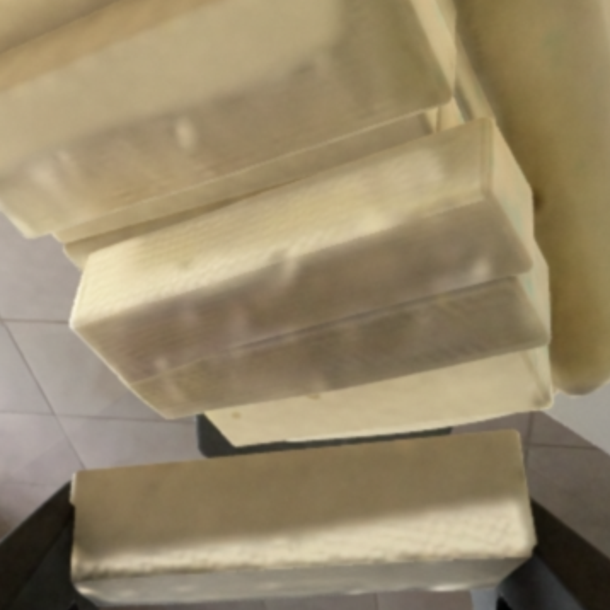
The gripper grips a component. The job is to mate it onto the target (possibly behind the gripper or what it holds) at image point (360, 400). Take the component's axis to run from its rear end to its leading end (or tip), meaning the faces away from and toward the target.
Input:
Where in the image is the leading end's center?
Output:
(284, 474)

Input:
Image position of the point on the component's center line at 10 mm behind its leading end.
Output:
(286, 561)

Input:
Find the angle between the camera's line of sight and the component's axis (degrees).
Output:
72

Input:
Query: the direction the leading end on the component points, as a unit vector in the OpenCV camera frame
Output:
[-0.01, -0.89, 0.46]

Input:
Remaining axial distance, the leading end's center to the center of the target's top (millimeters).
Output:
19.0 mm

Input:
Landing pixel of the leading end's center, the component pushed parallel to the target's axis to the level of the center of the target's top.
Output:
(304, 344)

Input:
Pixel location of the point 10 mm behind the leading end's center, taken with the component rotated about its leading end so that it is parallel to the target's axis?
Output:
(271, 554)

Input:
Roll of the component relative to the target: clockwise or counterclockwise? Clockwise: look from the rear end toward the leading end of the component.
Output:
clockwise

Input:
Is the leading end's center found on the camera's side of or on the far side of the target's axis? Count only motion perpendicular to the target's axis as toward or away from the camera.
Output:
camera's side

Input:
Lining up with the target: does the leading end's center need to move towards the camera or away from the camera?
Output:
away

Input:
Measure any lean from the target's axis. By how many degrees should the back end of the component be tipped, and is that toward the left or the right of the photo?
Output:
10°, toward the left.

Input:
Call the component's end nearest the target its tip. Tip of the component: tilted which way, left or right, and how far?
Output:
10° to the left

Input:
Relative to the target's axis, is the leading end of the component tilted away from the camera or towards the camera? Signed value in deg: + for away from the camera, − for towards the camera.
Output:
-11

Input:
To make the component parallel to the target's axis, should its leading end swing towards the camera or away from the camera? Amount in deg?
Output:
11° away

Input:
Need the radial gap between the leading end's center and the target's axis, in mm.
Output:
13.8

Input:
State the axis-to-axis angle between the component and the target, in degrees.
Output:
14
